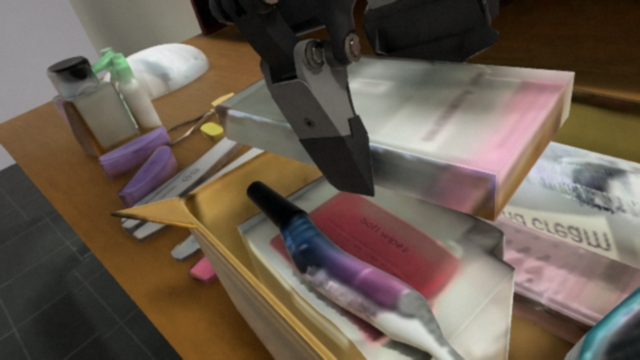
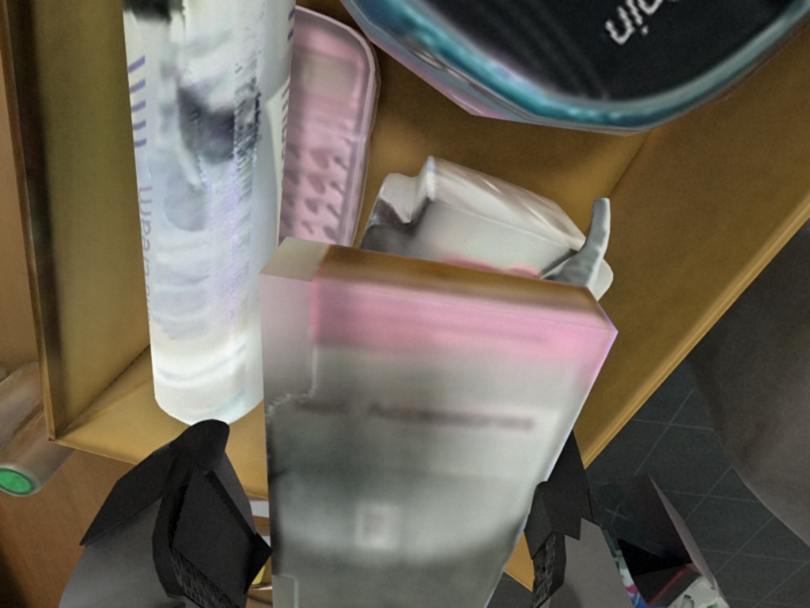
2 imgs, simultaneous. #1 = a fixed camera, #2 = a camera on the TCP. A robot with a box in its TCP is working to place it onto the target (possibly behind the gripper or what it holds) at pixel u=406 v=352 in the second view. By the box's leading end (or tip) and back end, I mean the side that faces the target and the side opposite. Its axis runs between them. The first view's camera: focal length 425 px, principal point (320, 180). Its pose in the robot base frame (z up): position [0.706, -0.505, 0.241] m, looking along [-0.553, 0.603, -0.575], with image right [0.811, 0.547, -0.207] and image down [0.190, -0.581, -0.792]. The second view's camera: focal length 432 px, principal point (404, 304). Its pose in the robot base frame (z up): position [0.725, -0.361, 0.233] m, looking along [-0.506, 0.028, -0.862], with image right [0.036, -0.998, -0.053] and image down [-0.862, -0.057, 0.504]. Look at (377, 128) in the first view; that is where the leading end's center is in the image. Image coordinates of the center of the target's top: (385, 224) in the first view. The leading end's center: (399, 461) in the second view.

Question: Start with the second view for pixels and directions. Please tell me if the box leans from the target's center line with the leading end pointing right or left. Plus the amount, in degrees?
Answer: 0 degrees
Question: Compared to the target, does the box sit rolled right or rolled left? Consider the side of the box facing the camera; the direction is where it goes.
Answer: Left
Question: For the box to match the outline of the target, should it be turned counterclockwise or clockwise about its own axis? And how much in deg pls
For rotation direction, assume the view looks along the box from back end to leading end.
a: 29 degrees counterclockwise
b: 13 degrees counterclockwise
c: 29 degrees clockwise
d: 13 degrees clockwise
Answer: d
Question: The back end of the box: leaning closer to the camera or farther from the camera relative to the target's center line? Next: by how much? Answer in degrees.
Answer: 0 degrees
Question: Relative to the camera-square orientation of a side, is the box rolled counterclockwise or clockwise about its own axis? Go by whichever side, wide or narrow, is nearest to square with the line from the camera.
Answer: Clockwise
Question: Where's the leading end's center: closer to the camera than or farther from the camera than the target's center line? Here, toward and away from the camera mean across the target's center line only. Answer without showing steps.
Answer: Closer
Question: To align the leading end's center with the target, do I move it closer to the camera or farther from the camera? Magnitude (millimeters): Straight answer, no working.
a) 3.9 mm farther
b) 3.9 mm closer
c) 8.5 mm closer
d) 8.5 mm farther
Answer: a
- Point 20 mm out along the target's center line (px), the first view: (381, 196)
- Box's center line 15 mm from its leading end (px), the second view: (396, 505)
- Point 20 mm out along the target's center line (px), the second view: (403, 381)
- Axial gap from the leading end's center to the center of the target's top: 62.4 mm
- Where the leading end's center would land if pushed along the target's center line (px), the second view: (408, 344)
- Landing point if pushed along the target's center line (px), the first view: (391, 226)
